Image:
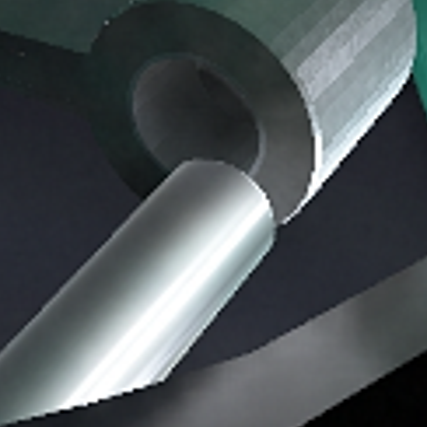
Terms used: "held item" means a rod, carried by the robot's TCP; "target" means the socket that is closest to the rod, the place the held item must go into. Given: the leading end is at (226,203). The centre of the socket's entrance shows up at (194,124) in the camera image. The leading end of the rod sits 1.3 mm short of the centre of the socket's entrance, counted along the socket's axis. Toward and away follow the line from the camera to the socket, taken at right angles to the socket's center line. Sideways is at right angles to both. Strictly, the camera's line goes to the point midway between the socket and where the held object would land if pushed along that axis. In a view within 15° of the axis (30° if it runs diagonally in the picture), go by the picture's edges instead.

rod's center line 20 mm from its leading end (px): (88,360)
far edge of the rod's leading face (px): (198,230)
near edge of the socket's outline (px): (232,82)
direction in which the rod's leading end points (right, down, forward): [0.53, -0.57, 0.63]
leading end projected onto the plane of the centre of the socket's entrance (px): (233,196)
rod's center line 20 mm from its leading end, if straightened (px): (95,347)

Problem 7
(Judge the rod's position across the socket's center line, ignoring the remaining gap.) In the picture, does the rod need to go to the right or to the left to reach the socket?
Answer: It needs to go to the left.

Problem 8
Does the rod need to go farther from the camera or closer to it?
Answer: Closer to the camera, by 2.7 mm.

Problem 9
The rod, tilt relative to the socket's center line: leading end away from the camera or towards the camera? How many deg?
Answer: towards, 5 degrees

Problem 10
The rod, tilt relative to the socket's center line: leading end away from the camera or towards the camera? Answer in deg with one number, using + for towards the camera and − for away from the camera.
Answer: 5
